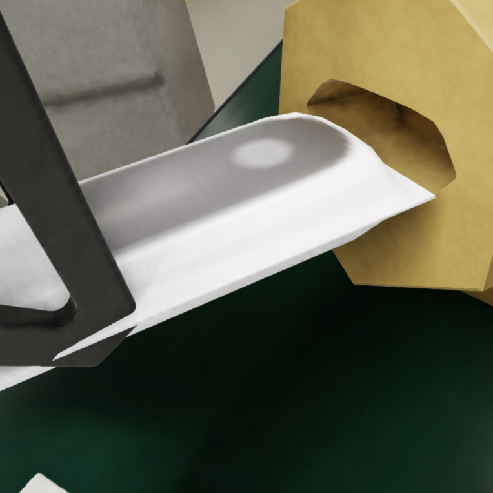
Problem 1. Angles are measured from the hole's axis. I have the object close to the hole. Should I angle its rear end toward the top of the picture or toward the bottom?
Top
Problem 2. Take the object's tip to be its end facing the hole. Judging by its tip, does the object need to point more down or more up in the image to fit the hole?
down
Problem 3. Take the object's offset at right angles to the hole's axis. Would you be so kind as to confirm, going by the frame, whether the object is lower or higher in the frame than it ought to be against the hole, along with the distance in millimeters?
Lower, 3.4 mm
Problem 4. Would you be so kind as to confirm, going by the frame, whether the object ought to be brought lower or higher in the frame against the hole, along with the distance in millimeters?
Higher, 3.4 mm
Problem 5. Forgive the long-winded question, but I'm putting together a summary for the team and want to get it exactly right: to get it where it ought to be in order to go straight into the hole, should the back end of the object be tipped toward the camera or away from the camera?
Toward
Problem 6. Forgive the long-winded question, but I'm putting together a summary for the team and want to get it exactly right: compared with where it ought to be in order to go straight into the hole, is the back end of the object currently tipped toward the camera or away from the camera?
Away
